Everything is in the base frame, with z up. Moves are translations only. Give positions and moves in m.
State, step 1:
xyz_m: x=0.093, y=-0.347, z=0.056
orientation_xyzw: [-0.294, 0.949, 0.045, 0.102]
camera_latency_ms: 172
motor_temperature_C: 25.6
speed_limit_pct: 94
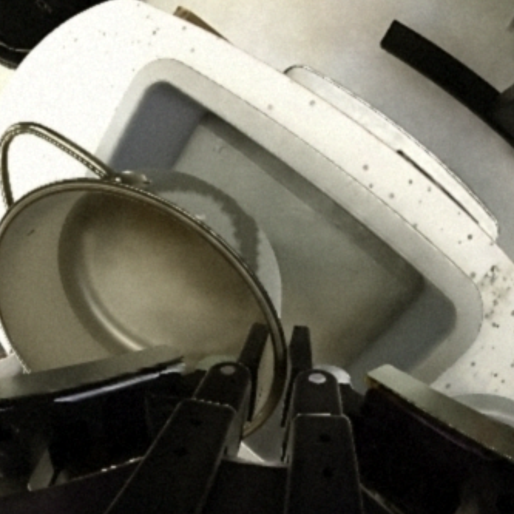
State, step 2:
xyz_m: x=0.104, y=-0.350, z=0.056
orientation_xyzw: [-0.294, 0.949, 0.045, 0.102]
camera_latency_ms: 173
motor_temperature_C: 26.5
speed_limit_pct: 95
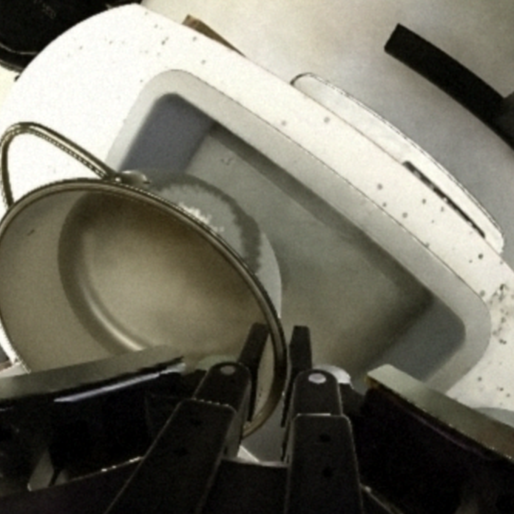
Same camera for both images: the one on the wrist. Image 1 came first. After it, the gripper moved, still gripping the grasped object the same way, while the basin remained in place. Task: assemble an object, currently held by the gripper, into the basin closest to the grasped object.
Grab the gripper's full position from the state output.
x=0.104, y=-0.350, z=0.056
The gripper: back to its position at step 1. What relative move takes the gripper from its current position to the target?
x=-0.011, y=0.003, z=0.000
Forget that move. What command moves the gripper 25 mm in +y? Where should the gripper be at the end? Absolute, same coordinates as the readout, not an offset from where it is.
x=0.104, y=-0.325, z=0.056
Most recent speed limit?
95%
